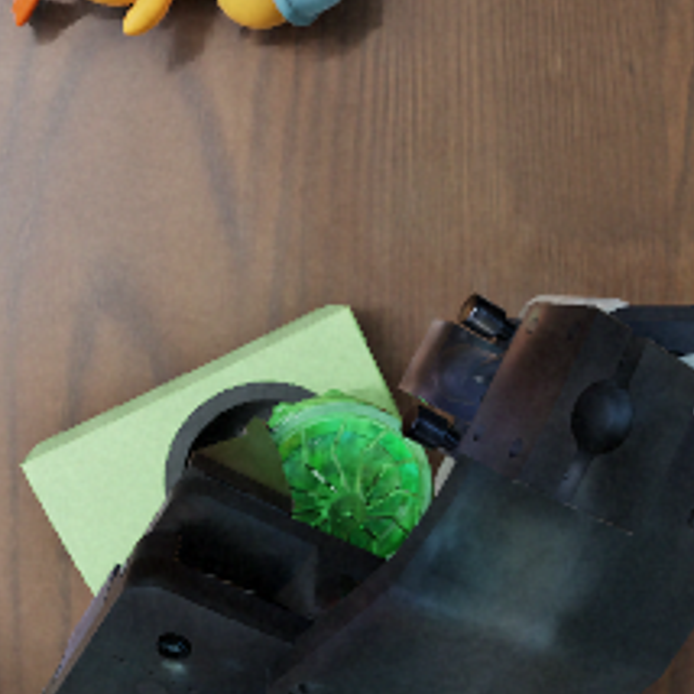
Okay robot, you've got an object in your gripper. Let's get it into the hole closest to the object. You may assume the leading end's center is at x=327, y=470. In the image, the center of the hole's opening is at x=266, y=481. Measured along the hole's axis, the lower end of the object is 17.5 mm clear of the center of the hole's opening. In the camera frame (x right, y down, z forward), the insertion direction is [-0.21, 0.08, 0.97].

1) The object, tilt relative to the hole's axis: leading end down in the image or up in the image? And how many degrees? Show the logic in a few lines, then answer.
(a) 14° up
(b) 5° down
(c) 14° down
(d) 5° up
Leading end at x=327, y=470
30 mm back along its center line: x=344, y=507
If it were straight, that would be at x=351, y=498
The difference has a component of 8.9 px down in the image
At about 3.71 px/mm, that's 8.9 / 3.71 = 2.4 mm
Its back end leans asin(2.4 / 30) = 5° that way, so its leading end points up in the image
Answer: d
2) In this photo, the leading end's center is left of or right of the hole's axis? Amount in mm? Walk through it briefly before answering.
Leading end at x=327, y=470, hole at x=266, y=481
Gap along the axis ≈ 17.5 mm
Pushed straight in, it lands at x=315, y=457
Its miss has a component of 48.9 px right
Scale that way ≈ 3.18 px/mm
Offset = 48.9 / 3.18 = 15.4 mm
Answer: Right, 15.4 mm
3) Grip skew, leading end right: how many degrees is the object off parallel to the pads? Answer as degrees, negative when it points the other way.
0
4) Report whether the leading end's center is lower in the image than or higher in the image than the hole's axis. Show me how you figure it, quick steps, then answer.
Leading end at x=327, y=470, hole at x=266, y=481
Gap along the axis ≈ 17.5 mm
Pushed straight in, it lands at x=315, y=457
Its miss has a component of 22.2 px up in the image
Scale that way ≈ 3.07 px/mm
Offset = 22.2 / 3.07 = 7.2 mm
Answer: Higher
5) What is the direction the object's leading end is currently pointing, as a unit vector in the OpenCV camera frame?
[-0.16, 0.00, 0.99]
